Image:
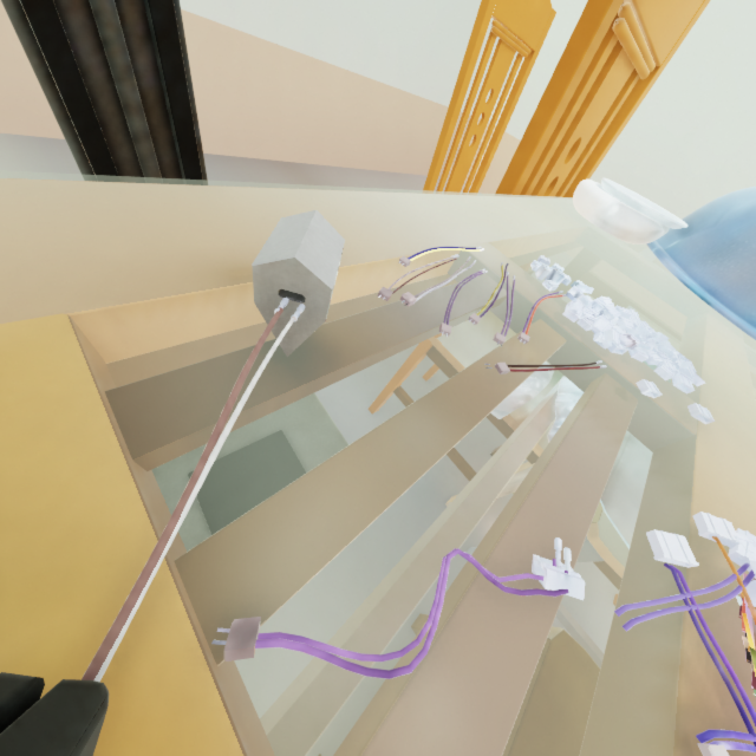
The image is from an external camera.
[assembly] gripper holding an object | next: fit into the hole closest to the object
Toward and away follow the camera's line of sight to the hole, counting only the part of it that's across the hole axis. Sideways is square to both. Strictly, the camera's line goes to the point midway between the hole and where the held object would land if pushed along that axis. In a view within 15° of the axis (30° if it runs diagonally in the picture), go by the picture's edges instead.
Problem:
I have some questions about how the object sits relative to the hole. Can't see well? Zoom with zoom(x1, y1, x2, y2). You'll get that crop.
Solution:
zoom(210, 270, 340, 400)
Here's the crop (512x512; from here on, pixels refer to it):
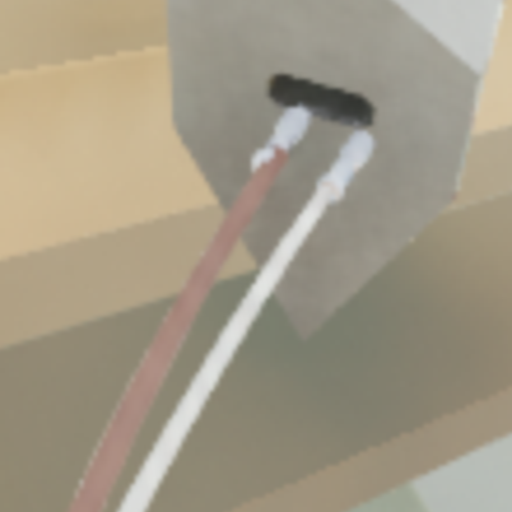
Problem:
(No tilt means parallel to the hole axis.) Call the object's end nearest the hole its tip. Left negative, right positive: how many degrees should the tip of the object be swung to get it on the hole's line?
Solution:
-5°
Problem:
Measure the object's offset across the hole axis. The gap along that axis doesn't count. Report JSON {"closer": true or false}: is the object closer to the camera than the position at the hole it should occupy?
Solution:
{"closer": true}
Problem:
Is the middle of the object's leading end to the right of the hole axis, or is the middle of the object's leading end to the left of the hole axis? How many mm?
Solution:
right, 1.3 mm
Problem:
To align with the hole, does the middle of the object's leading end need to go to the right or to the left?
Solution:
left
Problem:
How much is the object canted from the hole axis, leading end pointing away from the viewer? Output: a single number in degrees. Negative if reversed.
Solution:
6
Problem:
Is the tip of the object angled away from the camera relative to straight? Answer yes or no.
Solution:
yes
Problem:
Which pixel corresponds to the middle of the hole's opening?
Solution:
(321, 101)
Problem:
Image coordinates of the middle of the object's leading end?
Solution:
(333, 125)
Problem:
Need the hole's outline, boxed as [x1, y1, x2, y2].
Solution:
[267, 74, 374, 127]
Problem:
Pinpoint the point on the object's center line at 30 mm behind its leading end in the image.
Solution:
(160, 420)
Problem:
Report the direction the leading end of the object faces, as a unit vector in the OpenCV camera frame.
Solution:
[0.07, -0.70, 0.71]
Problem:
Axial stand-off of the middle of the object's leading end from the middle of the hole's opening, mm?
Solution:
2.8 mm
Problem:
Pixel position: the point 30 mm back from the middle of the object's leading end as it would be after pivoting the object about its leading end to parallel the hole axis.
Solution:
(202, 469)
